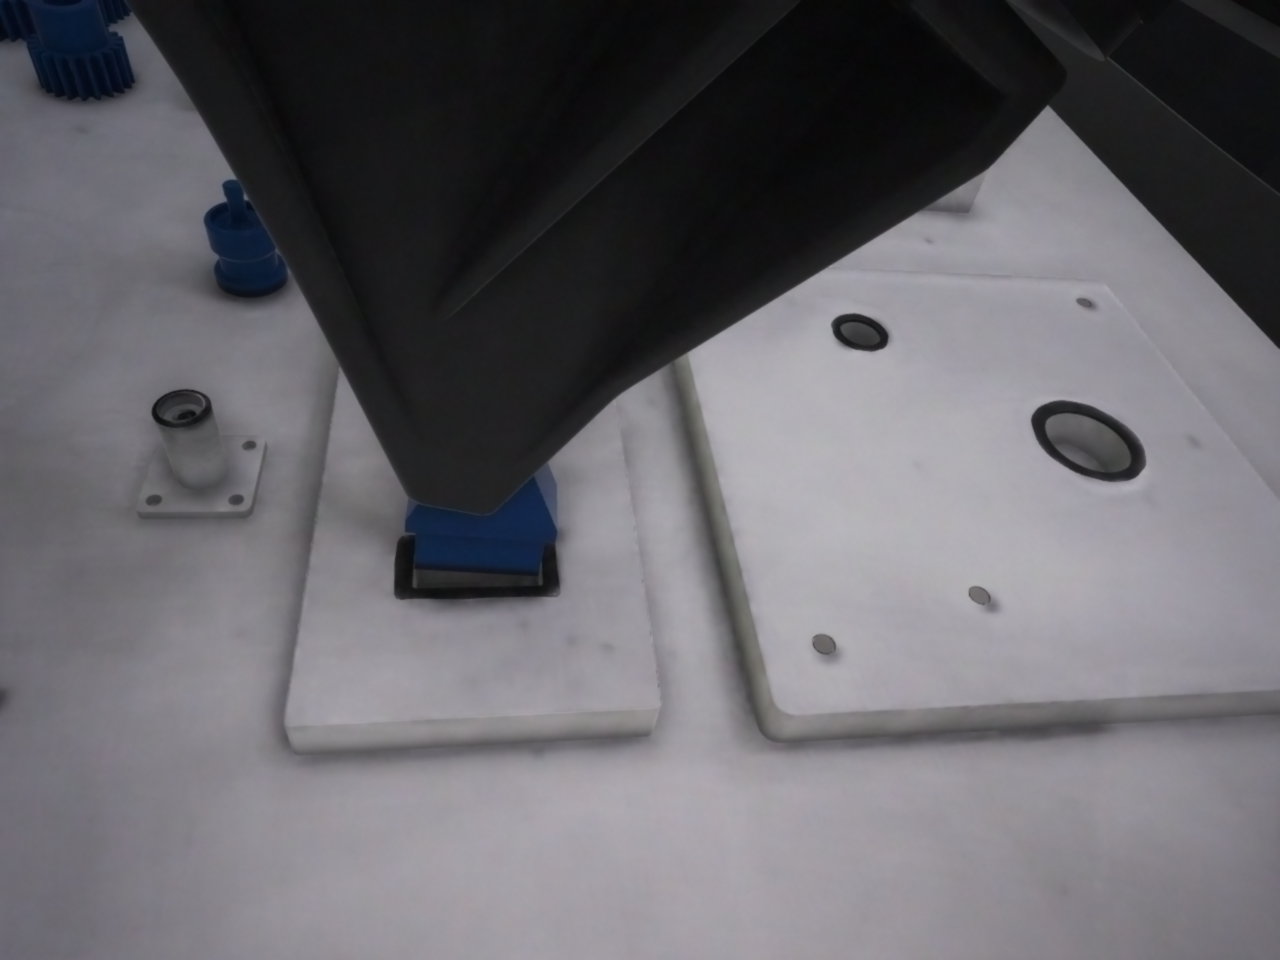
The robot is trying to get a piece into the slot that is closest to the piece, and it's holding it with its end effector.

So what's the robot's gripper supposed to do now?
Swing the piece's upper end 4° to the left, pivoting on its bottom. Turn it 3° anticlockwise, as seen from its upper end. Move the piece 1 mm toward the viewer. Then guide it straight in.
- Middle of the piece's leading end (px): [478, 555]
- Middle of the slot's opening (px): [478, 567]
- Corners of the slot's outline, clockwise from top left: [414, 549], [541, 547], [543, 585], [411, 588]
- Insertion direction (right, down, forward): [-0.13, 0.67, 0.73]
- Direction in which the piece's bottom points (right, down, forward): [-0.20, 0.67, 0.71]
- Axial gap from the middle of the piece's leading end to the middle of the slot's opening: 2 mm
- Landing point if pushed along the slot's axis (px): [478, 564]
